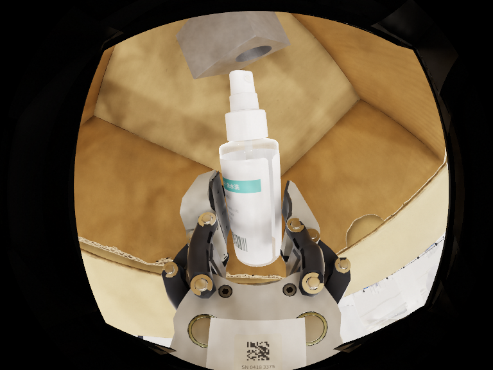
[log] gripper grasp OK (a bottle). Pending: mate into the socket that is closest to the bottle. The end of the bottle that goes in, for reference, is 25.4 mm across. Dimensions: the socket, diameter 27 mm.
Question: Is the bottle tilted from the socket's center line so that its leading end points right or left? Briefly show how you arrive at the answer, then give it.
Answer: Leading end at (240, 72)
50 mm back along its center line: (248, 146)
If it were straight, that would be at (267, 140)
The difference has a component of 18.6 px left
At about 1.48 px/mm, that's 18.6 / 1.48 = 12.6 mm
Its rear end leans asin(12.6 / 50) = 15° that way, so its leading end points right
Answer: right
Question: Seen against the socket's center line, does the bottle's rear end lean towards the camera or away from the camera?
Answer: towards
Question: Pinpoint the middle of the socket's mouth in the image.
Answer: (253, 54)
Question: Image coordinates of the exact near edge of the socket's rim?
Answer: (252, 48)
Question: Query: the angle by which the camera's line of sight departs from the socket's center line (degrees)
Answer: 74°
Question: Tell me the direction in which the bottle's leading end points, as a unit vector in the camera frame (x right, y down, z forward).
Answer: [-0.10, -0.93, -0.34]
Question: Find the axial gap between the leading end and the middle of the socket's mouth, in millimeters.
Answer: 11.7 mm
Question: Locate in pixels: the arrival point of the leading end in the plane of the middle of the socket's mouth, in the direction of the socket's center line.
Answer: (234, 57)
